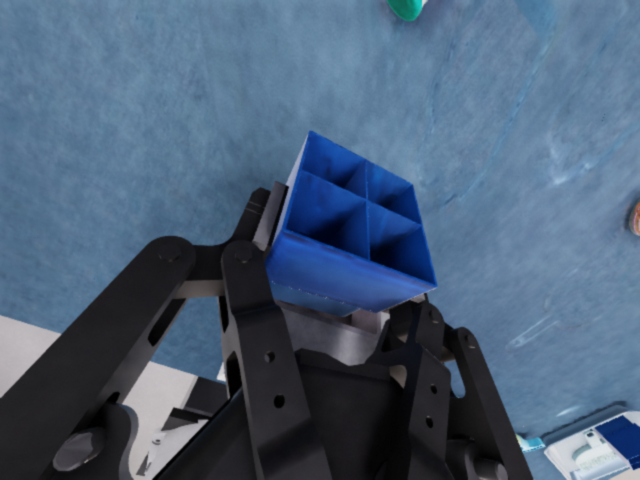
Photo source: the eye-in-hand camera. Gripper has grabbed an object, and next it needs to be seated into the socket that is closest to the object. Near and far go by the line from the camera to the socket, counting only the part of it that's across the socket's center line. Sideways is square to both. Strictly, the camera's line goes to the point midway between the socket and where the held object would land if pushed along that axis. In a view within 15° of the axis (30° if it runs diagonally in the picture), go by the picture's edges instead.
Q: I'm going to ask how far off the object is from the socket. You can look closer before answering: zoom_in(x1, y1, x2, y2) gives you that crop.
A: zoom_in(120, 100, 450, 430)
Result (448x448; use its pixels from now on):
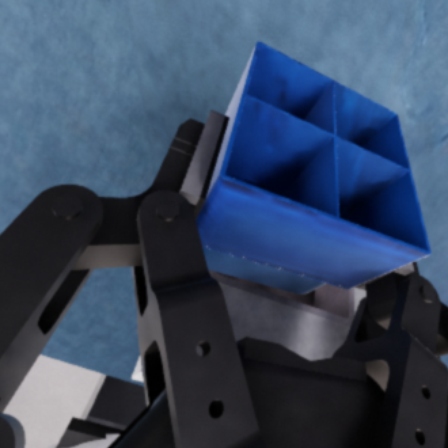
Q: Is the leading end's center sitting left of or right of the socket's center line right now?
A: Left
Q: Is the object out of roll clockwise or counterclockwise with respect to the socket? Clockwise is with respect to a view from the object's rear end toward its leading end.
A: Counterclockwise
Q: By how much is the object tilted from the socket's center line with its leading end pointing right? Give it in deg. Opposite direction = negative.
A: -1
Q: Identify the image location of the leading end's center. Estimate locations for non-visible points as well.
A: (260, 218)
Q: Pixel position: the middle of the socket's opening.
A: (295, 233)
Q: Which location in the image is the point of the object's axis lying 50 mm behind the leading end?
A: (319, 154)
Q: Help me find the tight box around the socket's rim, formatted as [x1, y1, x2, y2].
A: [215, 161, 349, 319]
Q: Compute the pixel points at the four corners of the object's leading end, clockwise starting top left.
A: (213, 149), (316, 190), (314, 298), (178, 261)
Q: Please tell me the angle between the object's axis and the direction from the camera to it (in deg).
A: 36°
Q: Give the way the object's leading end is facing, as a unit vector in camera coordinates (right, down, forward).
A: [-0.43, 0.52, 0.74]
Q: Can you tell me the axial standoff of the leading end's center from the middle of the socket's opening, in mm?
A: 3.3 mm
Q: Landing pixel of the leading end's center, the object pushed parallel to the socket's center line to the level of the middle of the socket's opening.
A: (257, 222)
